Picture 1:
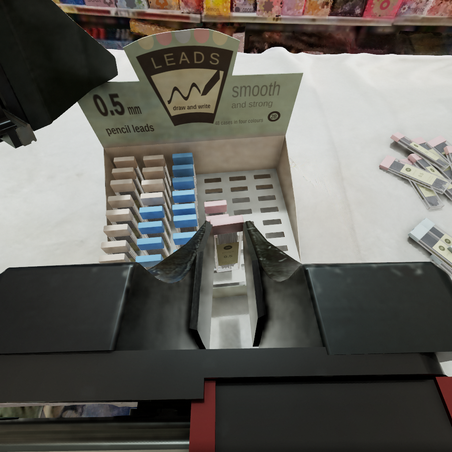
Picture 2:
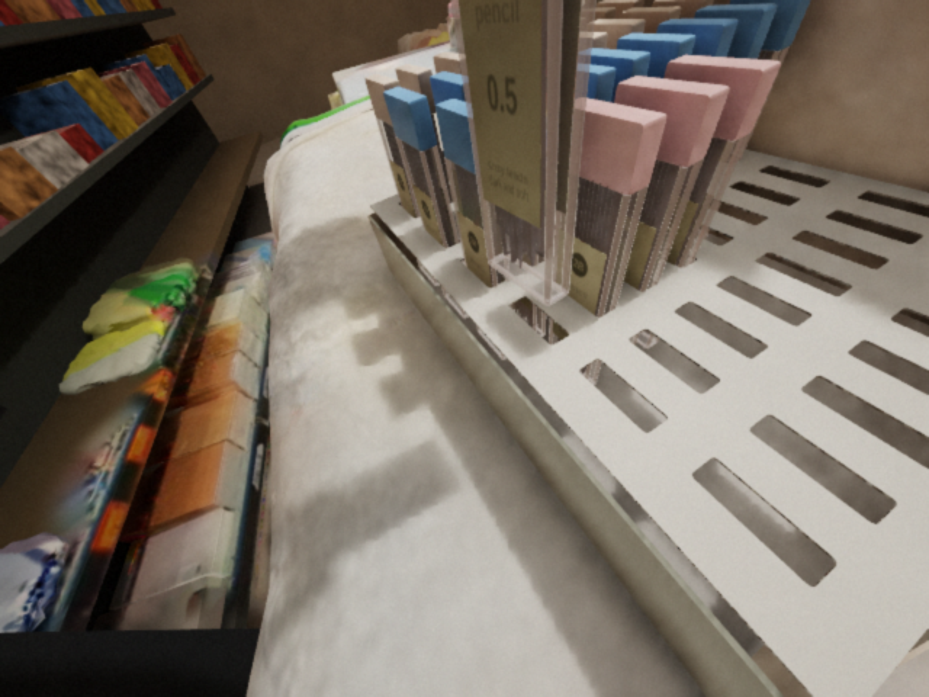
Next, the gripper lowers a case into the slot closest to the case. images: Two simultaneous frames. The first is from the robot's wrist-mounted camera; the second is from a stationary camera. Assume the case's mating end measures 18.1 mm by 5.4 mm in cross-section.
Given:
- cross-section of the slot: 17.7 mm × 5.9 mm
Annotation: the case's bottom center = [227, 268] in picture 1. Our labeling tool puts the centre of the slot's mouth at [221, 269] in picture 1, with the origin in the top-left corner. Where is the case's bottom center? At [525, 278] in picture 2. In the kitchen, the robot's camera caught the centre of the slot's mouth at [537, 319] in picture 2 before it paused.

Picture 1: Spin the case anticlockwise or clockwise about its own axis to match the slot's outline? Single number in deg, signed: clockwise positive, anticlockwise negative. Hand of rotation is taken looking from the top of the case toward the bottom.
3
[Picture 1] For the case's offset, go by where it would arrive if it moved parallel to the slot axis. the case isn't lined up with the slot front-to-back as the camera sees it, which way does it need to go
back, away from the camera
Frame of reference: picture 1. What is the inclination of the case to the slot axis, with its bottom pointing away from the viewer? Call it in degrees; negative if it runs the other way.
0
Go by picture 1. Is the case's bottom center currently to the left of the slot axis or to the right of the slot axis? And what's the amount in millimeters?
5.2 mm right
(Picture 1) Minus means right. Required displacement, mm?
5.2 mm
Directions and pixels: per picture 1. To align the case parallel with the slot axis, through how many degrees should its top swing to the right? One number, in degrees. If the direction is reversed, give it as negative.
1
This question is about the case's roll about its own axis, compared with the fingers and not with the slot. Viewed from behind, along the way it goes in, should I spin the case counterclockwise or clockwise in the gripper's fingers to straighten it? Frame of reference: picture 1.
clockwise
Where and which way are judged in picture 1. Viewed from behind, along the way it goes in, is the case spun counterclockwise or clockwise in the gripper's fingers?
counterclockwise
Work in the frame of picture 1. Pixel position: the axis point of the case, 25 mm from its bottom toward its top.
[227, 255]
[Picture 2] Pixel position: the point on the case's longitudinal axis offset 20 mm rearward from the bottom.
[520, 168]
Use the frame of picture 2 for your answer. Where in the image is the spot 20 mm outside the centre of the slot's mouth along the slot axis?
[538, 249]
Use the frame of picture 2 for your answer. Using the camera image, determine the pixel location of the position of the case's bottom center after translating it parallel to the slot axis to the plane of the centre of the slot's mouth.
[526, 343]
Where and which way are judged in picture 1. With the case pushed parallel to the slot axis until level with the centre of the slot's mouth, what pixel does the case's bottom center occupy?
[227, 276]
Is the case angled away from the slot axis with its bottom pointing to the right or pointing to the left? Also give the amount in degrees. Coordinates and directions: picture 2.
1 degree right
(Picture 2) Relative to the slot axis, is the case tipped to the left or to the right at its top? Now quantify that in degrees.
1 degree left
